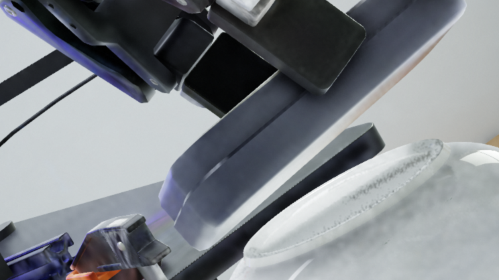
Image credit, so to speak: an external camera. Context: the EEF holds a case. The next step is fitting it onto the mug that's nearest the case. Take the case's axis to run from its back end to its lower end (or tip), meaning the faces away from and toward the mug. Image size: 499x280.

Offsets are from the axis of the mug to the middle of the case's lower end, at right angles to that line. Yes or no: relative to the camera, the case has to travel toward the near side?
No
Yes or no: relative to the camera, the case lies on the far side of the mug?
No
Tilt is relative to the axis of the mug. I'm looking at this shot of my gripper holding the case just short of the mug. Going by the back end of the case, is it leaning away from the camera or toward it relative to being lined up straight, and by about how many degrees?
Away from the camera, 12°
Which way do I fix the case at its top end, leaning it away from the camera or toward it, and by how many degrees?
Toward the camera, 12°
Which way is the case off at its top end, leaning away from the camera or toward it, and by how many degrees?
Away from the camera, 12°
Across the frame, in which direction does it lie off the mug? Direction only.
right
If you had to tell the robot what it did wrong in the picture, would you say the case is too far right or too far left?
I'd say it's too far right.
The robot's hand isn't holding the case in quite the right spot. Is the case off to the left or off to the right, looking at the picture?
It's off to the right.
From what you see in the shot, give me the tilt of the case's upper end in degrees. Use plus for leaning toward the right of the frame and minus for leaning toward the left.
-13°
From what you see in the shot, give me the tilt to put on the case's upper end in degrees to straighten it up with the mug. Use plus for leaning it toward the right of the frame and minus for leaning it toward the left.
13°
